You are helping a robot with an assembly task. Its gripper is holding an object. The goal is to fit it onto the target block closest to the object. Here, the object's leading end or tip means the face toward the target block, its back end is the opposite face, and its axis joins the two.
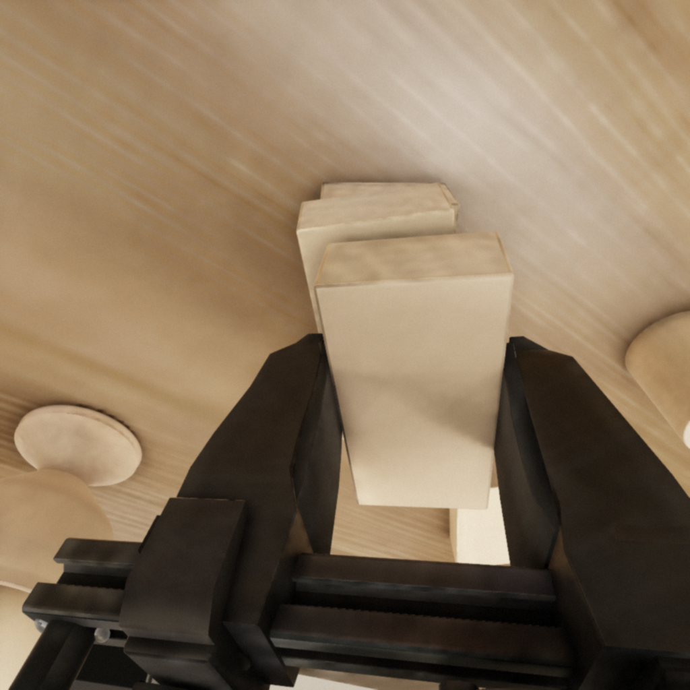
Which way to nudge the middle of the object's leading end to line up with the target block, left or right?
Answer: Left
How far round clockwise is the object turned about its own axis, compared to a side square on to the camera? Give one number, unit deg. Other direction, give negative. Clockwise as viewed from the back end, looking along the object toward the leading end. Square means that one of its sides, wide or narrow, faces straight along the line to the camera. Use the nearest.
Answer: -2
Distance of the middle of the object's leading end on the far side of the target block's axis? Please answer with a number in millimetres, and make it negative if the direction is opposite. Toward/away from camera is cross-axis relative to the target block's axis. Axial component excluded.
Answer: 2.2
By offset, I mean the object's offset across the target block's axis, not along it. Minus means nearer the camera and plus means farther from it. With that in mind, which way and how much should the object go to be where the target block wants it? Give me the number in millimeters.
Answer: -2.2 mm
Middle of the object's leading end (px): (416,366)
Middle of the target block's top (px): (387,347)
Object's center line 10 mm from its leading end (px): (416,399)
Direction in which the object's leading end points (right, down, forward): [0.12, -0.61, 0.78]
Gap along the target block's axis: 5.5 mm
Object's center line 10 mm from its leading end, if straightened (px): (423,400)
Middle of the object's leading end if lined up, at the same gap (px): (389,363)
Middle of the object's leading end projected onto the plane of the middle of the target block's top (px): (412,350)
